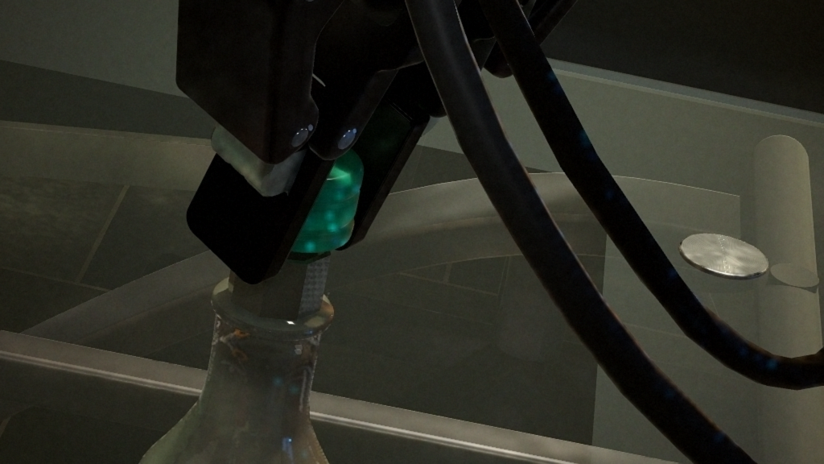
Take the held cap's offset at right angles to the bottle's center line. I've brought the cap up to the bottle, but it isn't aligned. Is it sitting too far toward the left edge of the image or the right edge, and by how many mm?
The right edge, 0.8 mm
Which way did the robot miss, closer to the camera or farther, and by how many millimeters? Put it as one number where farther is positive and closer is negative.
-3.3 mm
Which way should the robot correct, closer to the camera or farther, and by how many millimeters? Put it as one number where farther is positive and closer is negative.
+3.3 mm
